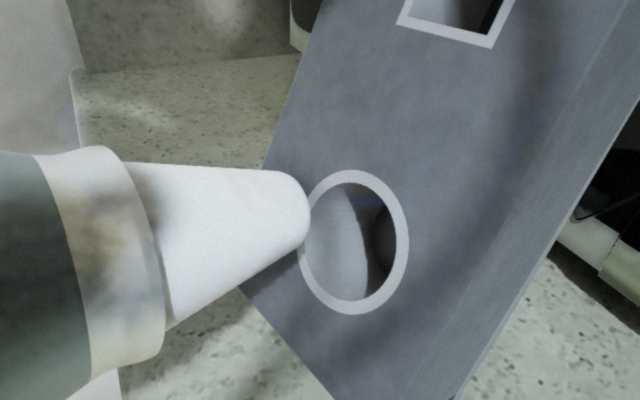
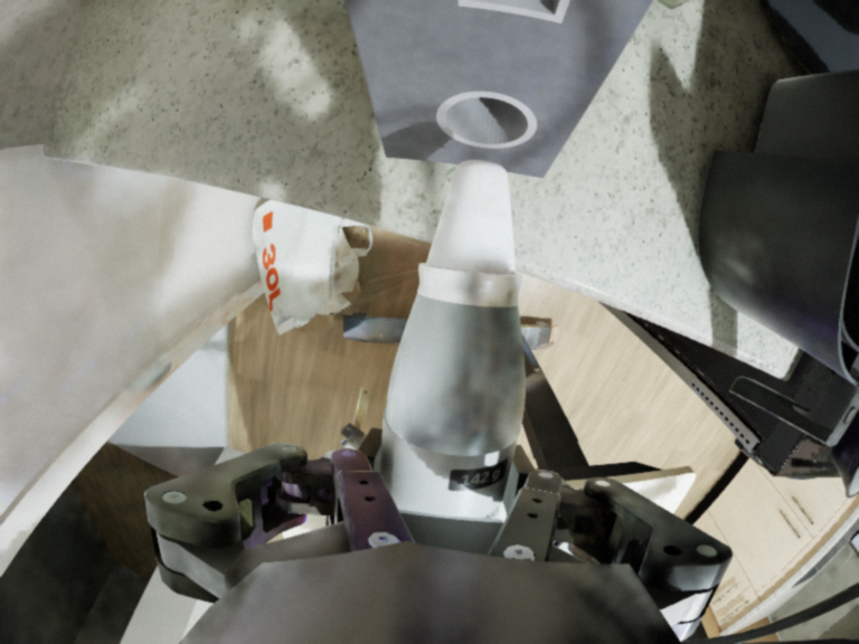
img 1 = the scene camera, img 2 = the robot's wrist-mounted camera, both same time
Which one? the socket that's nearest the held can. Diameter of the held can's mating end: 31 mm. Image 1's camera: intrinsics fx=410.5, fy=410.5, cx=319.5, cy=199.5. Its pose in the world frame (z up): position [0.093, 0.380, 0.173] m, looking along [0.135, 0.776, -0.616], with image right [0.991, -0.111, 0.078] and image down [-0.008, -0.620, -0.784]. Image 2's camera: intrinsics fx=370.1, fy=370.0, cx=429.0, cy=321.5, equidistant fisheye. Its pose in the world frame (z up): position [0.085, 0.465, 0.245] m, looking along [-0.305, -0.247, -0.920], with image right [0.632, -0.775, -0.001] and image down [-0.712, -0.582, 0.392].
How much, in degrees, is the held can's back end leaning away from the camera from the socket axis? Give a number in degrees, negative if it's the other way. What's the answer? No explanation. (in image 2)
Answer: 16
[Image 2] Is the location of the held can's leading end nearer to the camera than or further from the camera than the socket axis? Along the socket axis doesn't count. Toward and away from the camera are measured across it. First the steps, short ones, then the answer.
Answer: Image 2: leading end at (482, 163), socket at (486, 122)
Image 1: leading end at (292, 208), socket at (345, 241)
Let g be the gap along the axis, d the offset away from image 2's camera, and s the offset to the right in image 2
s ≈ -0.1 mm
In image 2 it looks 14.9 mm out along the axis: 0.82 g + 0.58 d = 14.9
In image 1 it looks -7.9 mm across the axis (down is positive): 0.88 d + 0.47 s = -7.9
Solving: g = 24.5 mm, d = -8.9 mm
=> nearer
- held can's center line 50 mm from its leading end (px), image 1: (36, 275)
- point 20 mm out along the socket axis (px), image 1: (294, 242)
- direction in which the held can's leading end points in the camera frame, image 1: [0.74, -0.19, 0.65]
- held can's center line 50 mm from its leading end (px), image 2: (466, 303)
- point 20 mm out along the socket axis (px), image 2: (482, 164)
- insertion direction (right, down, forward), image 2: [0.13, -0.99, 0.06]
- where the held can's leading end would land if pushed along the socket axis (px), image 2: (487, 109)
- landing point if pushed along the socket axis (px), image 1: (356, 212)
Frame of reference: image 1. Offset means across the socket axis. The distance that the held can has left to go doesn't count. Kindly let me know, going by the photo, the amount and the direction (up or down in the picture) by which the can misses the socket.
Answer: Up, 8.1 mm
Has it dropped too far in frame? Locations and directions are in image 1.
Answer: No
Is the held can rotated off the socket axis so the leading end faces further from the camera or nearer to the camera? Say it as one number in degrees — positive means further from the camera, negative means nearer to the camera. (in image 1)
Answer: -7
